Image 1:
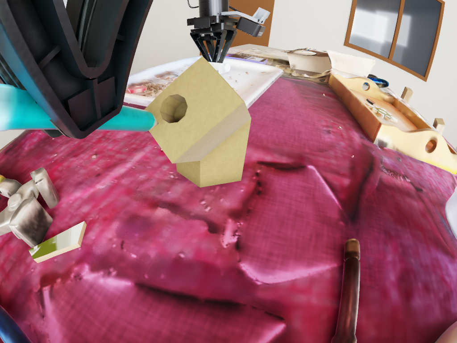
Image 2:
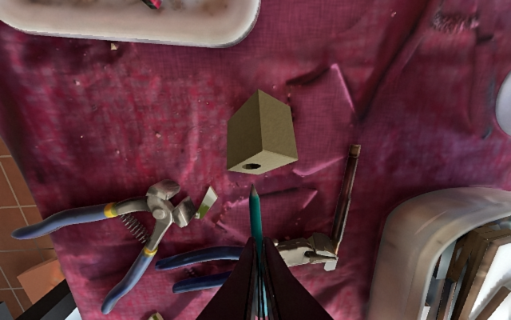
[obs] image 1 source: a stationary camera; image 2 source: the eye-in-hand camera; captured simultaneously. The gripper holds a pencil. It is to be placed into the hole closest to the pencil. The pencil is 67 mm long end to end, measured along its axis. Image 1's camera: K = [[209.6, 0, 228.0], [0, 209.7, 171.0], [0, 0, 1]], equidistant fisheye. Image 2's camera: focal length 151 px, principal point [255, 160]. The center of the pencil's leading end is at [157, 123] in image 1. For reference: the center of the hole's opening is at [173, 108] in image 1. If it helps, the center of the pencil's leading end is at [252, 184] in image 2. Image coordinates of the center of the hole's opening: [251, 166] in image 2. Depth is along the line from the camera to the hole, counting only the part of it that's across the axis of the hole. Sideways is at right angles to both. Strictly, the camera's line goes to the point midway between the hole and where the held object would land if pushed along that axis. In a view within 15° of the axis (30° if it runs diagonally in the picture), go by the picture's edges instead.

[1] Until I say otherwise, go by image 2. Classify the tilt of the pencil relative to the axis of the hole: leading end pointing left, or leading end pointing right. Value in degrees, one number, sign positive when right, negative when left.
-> -1

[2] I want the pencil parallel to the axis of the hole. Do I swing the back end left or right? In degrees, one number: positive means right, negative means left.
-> -1

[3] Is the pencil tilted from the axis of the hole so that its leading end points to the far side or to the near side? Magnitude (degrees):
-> Near side, 3°

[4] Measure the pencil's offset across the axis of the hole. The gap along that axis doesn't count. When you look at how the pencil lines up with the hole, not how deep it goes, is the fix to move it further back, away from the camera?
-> No

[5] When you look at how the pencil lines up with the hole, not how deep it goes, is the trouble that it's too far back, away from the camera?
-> Yes

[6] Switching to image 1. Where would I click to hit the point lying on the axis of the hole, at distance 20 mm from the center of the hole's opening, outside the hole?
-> [147, 96]

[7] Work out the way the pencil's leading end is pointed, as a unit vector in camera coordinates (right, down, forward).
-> [0.17, -0.14, 0.98]

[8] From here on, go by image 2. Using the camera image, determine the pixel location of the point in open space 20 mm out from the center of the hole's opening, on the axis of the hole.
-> [252, 199]

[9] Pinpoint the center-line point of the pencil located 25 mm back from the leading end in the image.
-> [255, 225]

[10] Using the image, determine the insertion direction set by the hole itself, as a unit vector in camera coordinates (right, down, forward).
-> [-0.05, -0.94, 0.34]

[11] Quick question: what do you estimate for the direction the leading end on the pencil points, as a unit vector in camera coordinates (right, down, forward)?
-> [-0.07, -0.95, 0.29]

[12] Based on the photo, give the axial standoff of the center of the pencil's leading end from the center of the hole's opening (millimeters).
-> 9.6 mm

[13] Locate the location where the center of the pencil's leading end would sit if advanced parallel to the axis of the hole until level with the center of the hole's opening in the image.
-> [251, 169]

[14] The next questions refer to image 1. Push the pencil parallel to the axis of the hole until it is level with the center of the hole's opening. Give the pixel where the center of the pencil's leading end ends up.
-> [169, 126]

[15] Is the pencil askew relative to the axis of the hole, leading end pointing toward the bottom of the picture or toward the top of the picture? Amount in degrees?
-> Up, 3°

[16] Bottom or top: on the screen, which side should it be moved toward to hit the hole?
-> top

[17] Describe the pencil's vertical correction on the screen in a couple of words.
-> Move it up
